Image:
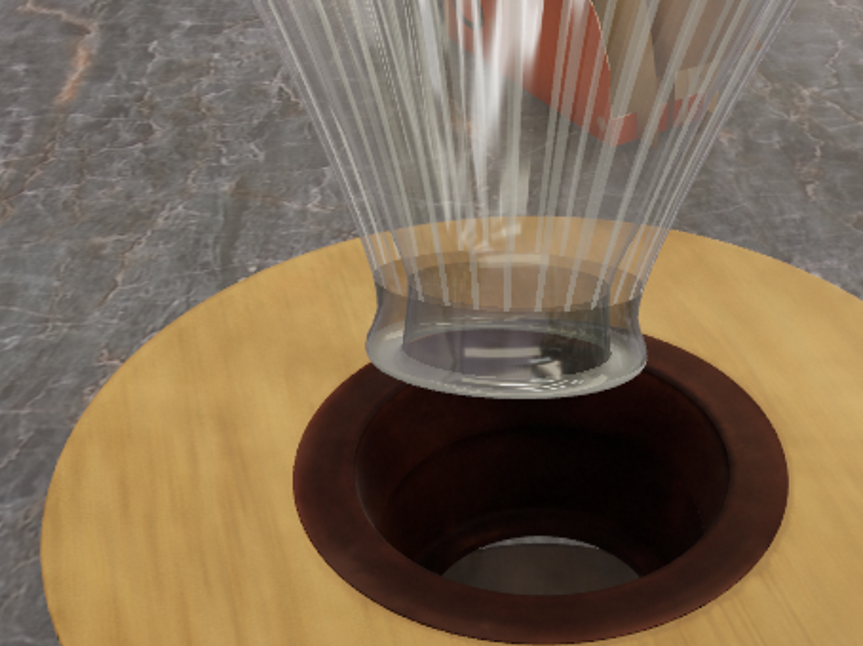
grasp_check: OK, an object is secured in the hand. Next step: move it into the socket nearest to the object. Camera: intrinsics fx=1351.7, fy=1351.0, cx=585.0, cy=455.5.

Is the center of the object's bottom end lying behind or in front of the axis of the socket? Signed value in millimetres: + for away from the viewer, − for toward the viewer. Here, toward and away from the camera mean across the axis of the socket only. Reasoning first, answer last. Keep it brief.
Lower end at [506, 359], socket at [542, 458]
Gap along the axis ≈ 13.5 mm
Pushed straight in, it lands at [507, 445]
Its miss has a component of 13.0 px away from the viewer
Scale that way ≈ 5.11 px/mm
Offset = 13.0 / 5.11 = 2.5 mm
Answer: 2.5
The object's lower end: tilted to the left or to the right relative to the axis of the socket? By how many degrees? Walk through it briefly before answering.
Lower end at [506, 359]
30 mm back along its center line: [515, 103]
If it were straight, that would be at [504, 130]
The difference has a component of 10.4 px to the right
At about 9.15 px/mm, that's 10.4 / 9.15 = 1.1 mm
Its rear end leans asin(1.1 / 30) = 2° that way, so its lower end points to the left
Answer: left, 2°
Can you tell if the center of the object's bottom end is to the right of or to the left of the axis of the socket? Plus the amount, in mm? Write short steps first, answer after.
Lower end at [506, 359], socket at [542, 458]
Gap along the axis ≈ 13.5 mm
Pushed straight in, it lands at [507, 445]
Its miss has a component of 34.6 px to the left
Scale that way ≈ 7.93 px/mm
Offset = 34.6 / 7.93 = 4.4 mm
Answer: left, 4.4 mm
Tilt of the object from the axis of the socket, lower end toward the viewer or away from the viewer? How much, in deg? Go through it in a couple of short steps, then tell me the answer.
If it were straight, the object would be seen about 54° from end-on
It's seen about 74° from end-on
Its rear end leans 74 - 54 = 20° away from the viewer, so its lower end points toward the viewer
Answer: toward, 20°
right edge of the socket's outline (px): [727, 458]
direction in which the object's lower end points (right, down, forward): [-0.05, 0.94, 0.34]
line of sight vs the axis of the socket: 49°
